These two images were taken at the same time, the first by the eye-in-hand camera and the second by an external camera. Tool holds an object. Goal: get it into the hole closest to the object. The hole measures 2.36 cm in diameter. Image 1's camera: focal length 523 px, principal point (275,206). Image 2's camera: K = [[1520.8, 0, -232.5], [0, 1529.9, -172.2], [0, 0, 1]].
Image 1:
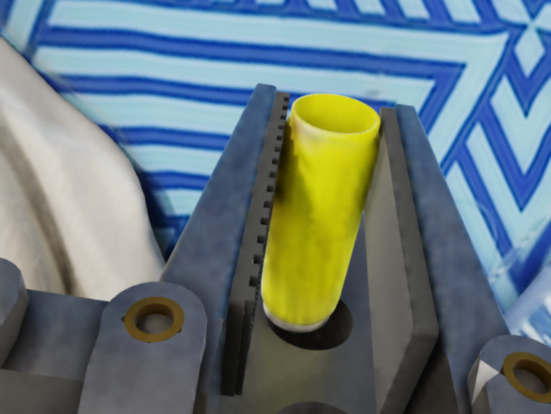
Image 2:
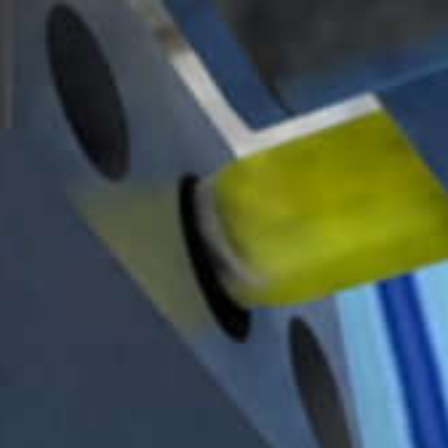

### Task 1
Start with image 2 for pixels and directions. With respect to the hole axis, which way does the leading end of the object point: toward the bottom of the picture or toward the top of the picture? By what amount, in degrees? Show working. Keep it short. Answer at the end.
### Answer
Leading end at (224,243)
20 mm back along its center line: (360,200)
If it were straight, that would be at (364,207)
The difference has a component of 7.5 px toward the top of the picture
At about 7.83 px/mm, that's 7.5 / 7.83 = 1.0 mm
Its tail end leans asin(1.0 / 20) = 3° that way, so its leading end points toward the bottom of the picture
Final answer: down, 3°
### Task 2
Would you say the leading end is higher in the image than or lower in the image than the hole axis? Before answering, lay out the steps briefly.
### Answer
Leading end at (224,243), hole at (214,256)
Gap along the axis ≈ 0.8 mm
Pushed straight in, it lands at (219,245)
Its miss has a component of 9.7 px toward the top of the picture
Scale that way ≈ 7.55 px/mm
Offset = 9.7 / 7.55 = 1.3 mm
Final answer: higher
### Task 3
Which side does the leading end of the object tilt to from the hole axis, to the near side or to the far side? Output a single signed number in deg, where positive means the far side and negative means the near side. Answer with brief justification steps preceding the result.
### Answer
Leading end at (224,243)
20 mm back along its center line: (360,200)
If it were straight, that would be at (364,207)
The difference has a component of 1.3 px to the near side
At about 1.45 px/mm, that's 1.3 / 1.45 = 0.9 mm
Its tail end leans asin(0.9 / 20) = 3° that way, so its leading end points to the far side
Final answer: 3
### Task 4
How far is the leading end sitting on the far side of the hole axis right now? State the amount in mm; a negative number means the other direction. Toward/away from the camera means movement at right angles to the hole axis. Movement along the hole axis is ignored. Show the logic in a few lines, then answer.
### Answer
Image 2: leading end at (224,243), hole at (214,256)
Image 1: leading end at (296,305), hole at (309,315)
Let g be the gap along the axis, d the offset away from image 2's camera, and s the offset downward in image 2
s ≈ -1.3 mm
In image 2 it looks 1.9 mm out along the axis: 0.96 g + 0.28 d = 1.9
In image 1 it looks -3.8 mm across the axis (right is positive): -0.75 d + 0.66 s = -3.8
Solving: g = 0.8 mm, d = 3.9 mm
Final answer: 3.9
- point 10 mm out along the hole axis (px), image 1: (315,287)
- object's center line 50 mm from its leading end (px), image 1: (329,143)
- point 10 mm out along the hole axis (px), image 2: (284,238)
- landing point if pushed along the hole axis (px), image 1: (296,307)
